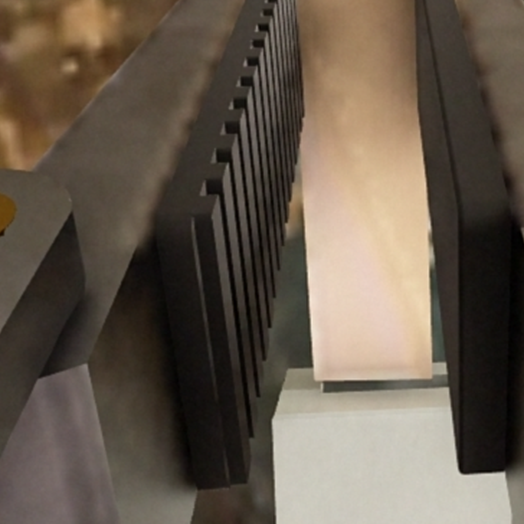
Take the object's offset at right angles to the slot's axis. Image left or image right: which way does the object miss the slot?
Image left

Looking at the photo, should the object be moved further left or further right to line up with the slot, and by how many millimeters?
Further right, 2 mm

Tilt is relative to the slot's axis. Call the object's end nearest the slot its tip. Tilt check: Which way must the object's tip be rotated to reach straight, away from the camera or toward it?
The tip must be rotated 3.5° toward the camera.

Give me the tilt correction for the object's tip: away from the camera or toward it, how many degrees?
Toward the camera, 3.5°

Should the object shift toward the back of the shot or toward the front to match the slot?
Toward the back

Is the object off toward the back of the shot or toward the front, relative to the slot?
Toward the front

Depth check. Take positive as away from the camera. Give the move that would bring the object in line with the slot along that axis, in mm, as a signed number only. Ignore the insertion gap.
+2
